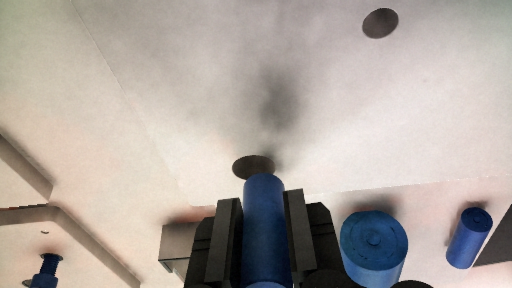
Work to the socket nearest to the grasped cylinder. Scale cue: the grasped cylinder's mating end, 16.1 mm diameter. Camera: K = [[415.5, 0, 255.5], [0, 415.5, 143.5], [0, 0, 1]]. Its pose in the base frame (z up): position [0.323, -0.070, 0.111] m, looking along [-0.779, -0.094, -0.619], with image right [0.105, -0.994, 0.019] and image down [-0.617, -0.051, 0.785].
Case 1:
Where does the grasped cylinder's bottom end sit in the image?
(264, 188)
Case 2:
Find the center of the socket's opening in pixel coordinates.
(253, 168)
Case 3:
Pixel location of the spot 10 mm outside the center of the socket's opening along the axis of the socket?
(254, 190)
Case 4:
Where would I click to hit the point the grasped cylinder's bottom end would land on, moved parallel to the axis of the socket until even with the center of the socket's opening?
(263, 175)
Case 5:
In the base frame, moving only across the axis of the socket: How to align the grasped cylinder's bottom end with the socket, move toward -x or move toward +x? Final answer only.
+x
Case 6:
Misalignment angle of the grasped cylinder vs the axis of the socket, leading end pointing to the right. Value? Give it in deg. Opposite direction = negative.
+1
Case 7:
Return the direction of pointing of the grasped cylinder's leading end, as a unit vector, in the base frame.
[-0.32, -0.06, -0.95]
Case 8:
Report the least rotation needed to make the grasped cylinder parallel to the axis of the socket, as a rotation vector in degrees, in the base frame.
[3, -19, 0]
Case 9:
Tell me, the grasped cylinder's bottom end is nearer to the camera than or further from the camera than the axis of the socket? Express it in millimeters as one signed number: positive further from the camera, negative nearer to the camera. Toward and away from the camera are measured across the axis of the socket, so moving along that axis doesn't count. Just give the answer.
+5.0
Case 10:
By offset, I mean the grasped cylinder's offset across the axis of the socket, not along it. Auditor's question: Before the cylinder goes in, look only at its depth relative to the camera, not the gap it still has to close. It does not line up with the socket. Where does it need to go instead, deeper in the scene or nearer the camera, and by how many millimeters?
Nearer the camera, 5.0 mm
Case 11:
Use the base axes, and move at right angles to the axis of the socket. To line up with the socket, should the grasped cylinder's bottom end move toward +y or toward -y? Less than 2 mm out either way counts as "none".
+y
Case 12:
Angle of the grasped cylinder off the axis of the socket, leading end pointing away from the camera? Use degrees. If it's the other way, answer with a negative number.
+19
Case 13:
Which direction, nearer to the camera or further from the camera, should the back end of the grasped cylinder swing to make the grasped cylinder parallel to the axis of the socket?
further
